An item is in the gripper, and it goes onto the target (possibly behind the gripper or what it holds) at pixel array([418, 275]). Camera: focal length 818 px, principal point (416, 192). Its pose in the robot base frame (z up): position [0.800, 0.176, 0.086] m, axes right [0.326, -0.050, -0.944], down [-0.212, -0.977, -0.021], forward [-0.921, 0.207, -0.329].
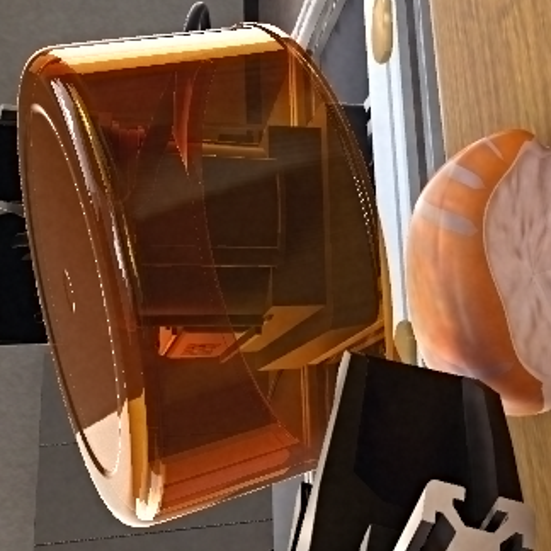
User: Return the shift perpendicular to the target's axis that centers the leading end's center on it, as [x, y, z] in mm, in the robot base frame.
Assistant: [-1.0, -6.1, 0.0]

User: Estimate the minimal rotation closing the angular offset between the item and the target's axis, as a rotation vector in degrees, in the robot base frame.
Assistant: [-13, -11, 0]

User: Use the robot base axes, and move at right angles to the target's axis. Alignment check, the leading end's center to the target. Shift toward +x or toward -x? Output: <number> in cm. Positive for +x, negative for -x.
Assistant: -0.1

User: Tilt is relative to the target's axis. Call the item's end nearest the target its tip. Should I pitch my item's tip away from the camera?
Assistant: No.

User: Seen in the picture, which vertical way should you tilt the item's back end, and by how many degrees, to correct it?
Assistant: Up, 12°

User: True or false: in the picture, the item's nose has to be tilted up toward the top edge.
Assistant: False
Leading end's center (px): (277, 245)
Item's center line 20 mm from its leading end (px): (175, 267)
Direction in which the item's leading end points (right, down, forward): [0.83, -0.17, 0.53]
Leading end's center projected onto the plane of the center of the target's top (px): (418, 245)
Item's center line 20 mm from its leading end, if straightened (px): (169, 245)
